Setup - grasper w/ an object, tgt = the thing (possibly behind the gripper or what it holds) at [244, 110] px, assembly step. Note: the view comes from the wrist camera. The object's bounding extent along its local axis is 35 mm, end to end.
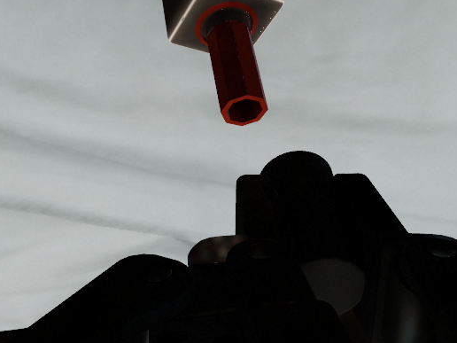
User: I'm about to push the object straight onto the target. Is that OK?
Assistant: No. Tilt the object's back end 18° further from the camera, pivoting on its leading end. Shift the object 8 mm to the left and 12 mm further from the camera. Then guide it straight on.

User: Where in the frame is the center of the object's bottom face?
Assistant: [294, 180]

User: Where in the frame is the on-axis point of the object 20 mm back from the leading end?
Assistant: [309, 238]

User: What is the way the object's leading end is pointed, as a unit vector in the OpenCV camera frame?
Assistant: [0.01, -0.62, 0.79]

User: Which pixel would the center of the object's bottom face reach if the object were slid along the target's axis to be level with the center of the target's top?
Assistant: [269, 75]
